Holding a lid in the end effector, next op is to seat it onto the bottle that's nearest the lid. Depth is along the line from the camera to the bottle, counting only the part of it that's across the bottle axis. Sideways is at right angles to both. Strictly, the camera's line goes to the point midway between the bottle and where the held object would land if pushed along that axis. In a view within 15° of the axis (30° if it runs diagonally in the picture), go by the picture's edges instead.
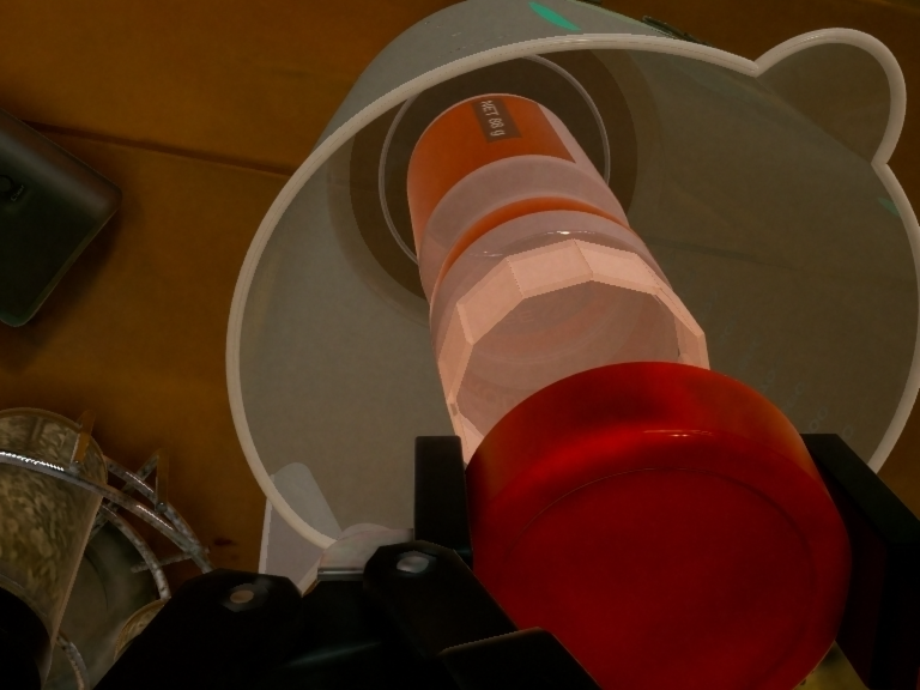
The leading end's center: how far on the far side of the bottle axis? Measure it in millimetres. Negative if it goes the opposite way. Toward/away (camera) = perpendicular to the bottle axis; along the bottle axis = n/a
2.4

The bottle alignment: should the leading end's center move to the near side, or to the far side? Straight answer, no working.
near side

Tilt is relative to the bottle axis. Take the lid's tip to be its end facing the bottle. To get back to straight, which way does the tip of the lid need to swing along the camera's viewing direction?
Toward the camera

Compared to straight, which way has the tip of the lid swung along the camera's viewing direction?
Away from the camera

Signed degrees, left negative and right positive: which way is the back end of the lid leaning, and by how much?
-5°

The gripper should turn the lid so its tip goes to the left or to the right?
So the tip goes to the left.

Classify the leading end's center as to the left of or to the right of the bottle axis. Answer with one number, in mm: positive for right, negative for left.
0.2

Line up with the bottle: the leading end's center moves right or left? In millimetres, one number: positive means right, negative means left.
-0.2
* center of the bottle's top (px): (581, 398)
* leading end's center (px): (634, 519)
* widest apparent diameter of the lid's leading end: 364 px
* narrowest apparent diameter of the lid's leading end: 293 px
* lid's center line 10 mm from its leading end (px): (644, 560)

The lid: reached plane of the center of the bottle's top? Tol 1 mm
no
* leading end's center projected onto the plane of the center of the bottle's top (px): (587, 408)
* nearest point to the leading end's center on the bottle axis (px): (628, 507)
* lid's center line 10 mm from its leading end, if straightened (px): (652, 560)
